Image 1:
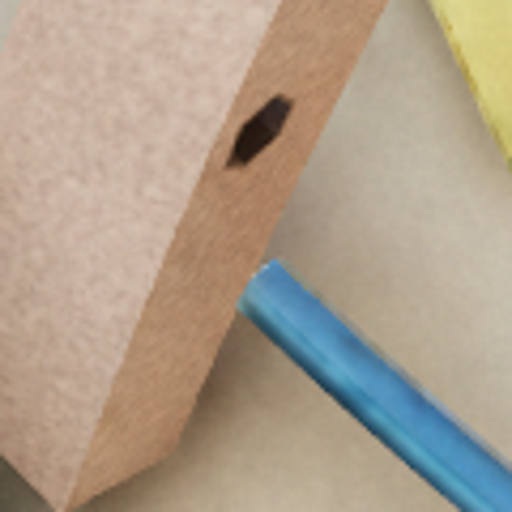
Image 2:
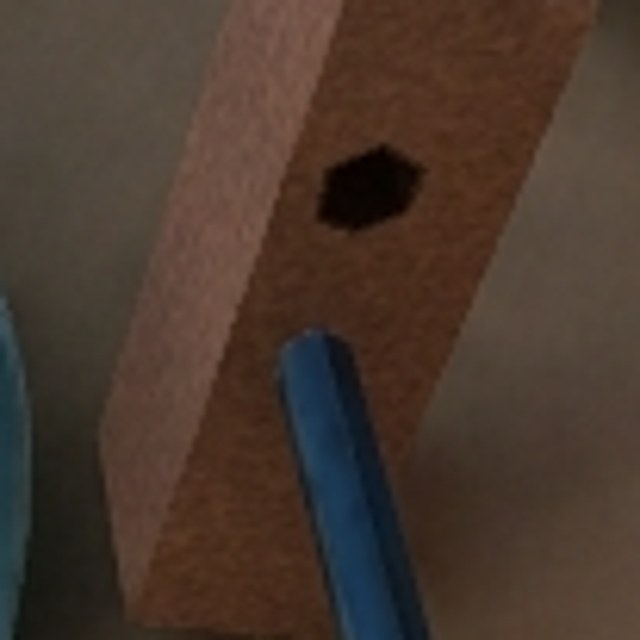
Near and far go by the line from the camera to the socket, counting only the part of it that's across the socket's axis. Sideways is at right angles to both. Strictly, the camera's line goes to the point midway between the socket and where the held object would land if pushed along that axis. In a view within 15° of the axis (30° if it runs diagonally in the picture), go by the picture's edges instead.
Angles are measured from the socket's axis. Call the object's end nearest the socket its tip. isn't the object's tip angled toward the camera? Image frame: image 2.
yes
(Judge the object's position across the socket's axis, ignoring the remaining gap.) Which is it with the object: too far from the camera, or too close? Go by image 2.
Too far from the camera, 9 mm.
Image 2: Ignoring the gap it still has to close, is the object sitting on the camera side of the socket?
No
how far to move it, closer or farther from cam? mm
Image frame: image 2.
closer, 9 mm
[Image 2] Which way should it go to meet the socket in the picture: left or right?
Right
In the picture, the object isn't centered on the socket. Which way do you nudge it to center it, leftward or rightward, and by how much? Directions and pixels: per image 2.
Rightward, 9 mm
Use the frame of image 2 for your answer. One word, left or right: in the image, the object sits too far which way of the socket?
left
